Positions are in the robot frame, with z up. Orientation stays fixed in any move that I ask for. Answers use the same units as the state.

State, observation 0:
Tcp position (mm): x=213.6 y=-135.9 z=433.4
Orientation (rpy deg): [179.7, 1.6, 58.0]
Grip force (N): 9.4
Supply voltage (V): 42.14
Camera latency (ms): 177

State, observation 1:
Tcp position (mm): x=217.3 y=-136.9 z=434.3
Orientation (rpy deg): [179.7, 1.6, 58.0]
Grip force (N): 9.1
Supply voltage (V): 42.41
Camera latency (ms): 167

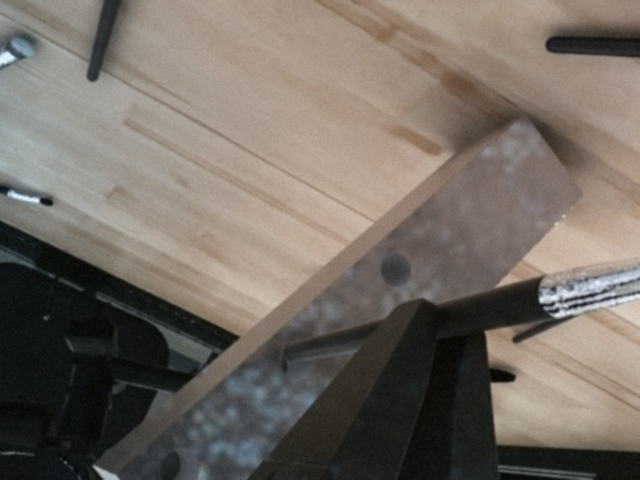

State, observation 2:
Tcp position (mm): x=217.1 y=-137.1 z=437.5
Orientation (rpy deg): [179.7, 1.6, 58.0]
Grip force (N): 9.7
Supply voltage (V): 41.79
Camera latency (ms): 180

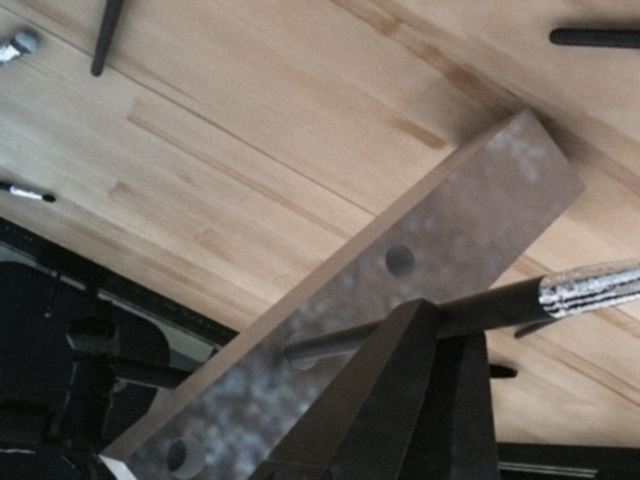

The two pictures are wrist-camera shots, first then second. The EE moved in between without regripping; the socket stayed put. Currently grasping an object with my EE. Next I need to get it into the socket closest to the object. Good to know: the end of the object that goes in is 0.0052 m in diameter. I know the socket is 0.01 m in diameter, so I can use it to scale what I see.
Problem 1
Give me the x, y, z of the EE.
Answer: x=217.1 y=-137.1 z=437.5

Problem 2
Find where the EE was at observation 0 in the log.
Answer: x=213.6 y=-135.9 z=433.4

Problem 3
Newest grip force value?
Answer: 9.7 N
